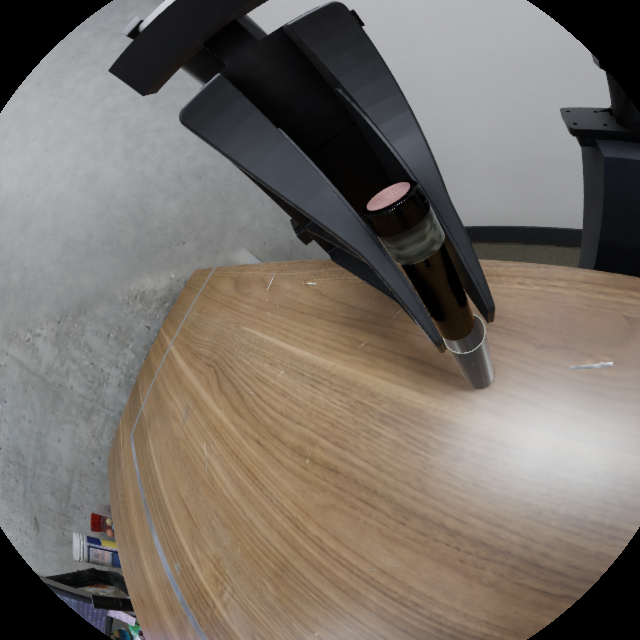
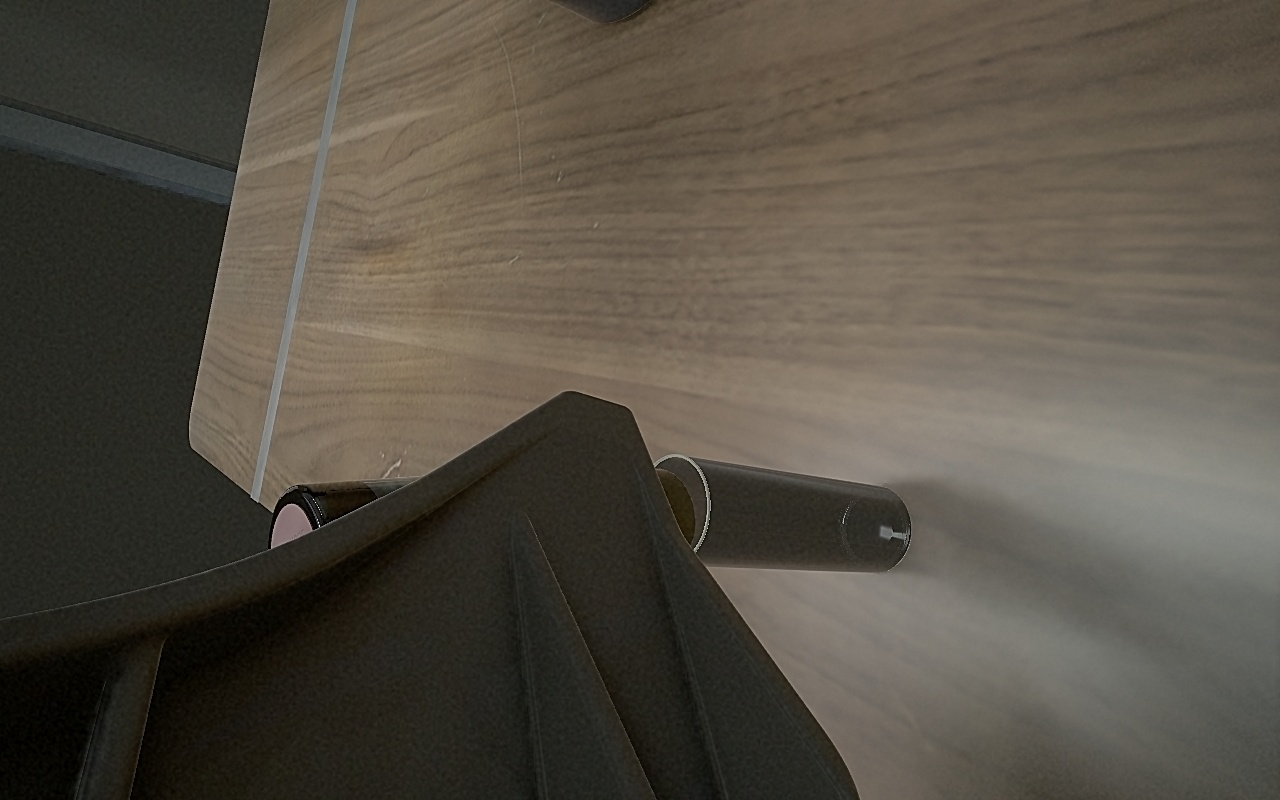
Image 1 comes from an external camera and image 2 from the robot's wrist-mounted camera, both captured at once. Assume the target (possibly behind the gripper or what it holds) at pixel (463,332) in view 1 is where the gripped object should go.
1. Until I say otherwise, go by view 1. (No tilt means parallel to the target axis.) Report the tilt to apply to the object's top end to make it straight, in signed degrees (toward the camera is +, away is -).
+10°
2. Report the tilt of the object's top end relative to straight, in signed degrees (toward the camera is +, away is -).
-10°
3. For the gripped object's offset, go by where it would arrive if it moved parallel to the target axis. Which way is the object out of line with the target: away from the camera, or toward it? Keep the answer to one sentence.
It is out of line away from the camera.
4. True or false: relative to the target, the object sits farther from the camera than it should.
True
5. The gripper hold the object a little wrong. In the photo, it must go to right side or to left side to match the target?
Right side
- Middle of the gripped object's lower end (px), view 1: (456, 325)
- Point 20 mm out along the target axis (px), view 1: (453, 307)
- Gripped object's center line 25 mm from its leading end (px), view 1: (437, 282)
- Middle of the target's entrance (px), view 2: (670, 509)
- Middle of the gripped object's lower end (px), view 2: (662, 516)
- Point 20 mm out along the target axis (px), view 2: (573, 500)
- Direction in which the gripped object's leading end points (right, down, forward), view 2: [0.73, 0.00, 0.68]
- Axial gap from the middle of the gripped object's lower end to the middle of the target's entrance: 4 mm
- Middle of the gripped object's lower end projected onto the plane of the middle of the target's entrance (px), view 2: (679, 518)
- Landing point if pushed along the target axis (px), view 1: (458, 329)
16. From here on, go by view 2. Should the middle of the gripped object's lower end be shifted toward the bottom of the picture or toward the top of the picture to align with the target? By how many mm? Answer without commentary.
Up, 1 mm
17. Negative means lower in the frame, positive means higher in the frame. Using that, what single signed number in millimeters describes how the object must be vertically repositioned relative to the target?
+1 mm
